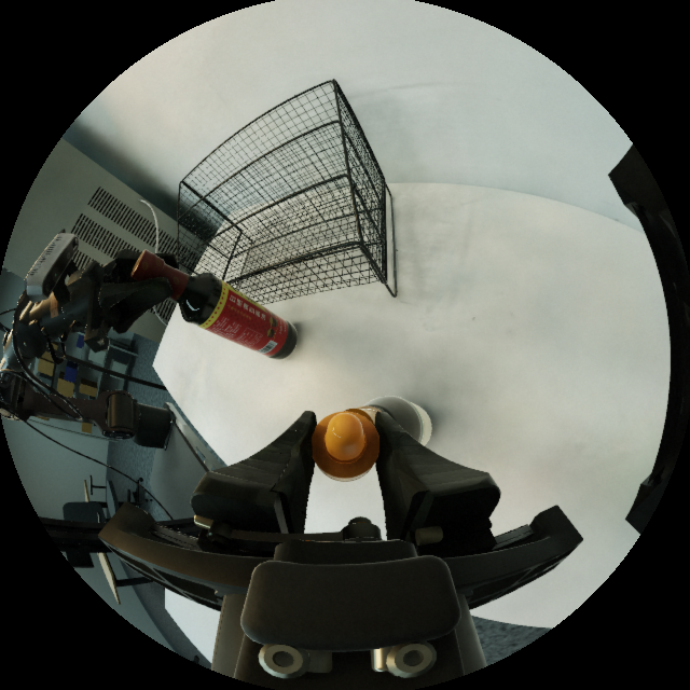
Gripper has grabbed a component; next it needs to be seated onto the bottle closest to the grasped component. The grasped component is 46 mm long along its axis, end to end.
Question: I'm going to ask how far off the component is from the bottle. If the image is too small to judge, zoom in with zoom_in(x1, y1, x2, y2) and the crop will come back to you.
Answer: zoom_in(230, 330, 400, 500)
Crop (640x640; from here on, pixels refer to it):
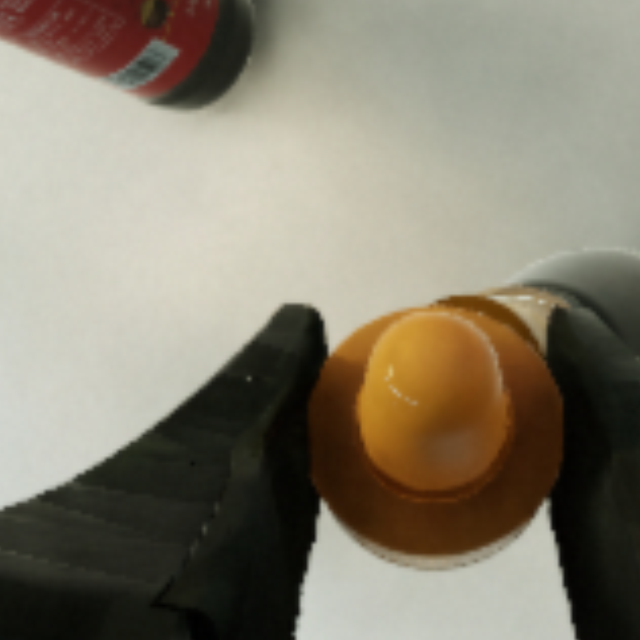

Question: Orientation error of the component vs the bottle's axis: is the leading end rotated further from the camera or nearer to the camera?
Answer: further

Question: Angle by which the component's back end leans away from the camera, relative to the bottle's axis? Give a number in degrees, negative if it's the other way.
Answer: -27

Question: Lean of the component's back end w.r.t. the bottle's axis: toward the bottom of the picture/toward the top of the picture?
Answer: up

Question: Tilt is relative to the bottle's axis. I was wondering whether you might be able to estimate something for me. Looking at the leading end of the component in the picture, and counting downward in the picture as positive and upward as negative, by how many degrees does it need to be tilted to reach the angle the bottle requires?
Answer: -13°

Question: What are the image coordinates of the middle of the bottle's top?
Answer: (463, 380)

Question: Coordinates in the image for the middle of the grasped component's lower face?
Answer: (434, 456)

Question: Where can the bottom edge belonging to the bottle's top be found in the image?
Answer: (472, 467)

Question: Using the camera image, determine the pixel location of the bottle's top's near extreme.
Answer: (547, 369)

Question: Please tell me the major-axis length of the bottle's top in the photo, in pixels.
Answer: 172 px

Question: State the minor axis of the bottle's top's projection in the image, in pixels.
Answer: 159 px

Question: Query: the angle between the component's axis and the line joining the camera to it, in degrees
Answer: 10°

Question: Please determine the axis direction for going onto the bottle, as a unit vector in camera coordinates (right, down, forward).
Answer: [0.43, 0.31, 0.85]

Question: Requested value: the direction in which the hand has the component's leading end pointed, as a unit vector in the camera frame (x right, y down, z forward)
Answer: [0.00, 0.58, 0.82]

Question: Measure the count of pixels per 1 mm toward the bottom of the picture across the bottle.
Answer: 6.8

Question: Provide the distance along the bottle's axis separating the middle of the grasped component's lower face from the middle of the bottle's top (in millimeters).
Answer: 11.6 mm

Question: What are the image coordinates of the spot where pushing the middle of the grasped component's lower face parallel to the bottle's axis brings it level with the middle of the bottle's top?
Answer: (469, 449)

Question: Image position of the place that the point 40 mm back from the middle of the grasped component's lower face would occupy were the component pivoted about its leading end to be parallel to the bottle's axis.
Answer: (248, 483)
